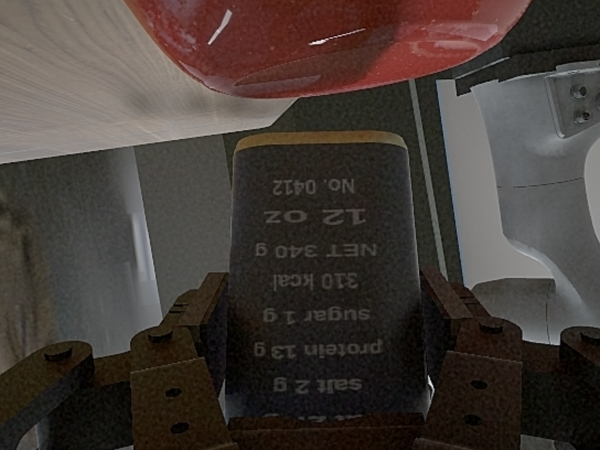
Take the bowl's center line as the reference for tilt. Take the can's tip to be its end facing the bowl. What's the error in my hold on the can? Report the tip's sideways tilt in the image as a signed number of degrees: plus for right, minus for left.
6°

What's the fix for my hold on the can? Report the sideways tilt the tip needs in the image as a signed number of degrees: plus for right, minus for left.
-6°

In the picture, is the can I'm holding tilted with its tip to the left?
No

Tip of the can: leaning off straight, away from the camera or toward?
Away

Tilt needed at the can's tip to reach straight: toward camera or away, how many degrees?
Toward, 15°

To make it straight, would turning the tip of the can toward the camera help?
Yes

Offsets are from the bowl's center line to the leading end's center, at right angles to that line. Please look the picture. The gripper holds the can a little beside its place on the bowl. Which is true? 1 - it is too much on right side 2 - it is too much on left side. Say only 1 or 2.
2

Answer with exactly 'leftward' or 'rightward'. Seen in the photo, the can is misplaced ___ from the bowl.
leftward
